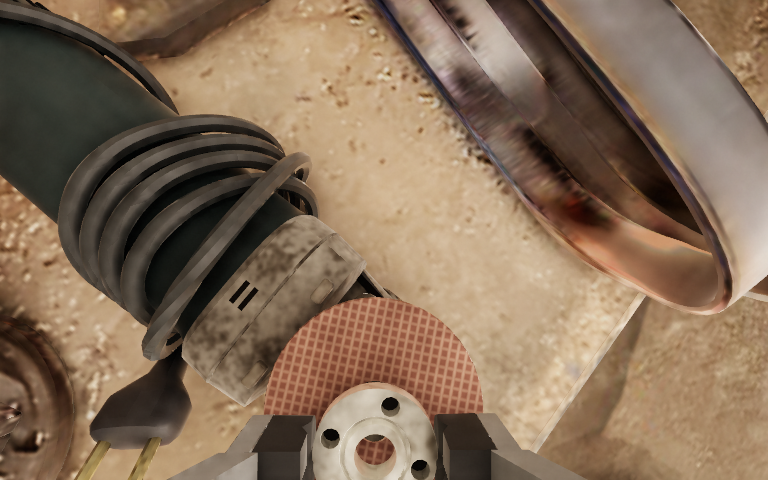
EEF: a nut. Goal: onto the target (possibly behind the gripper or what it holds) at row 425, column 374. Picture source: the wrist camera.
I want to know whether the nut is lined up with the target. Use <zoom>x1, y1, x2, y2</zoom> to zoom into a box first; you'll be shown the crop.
<zoom>270, 270, 480, 480</zoom>
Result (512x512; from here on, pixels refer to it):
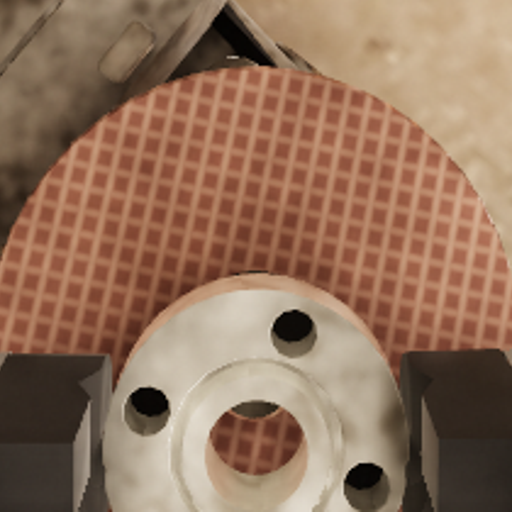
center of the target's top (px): (254, 379)
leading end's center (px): (256, 423)
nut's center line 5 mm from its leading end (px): (256, 449)
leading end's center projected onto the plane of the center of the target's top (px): (256, 420)
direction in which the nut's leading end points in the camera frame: [-0.02, 0.10, 0.99]
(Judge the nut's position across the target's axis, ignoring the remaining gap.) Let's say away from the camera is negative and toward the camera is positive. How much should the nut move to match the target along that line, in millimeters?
+4.0 mm
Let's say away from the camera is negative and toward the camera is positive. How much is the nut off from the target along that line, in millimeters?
-4.0 mm
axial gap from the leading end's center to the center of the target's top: 0.7 mm
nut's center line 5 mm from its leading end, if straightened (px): (256, 448)
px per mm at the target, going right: 9.5
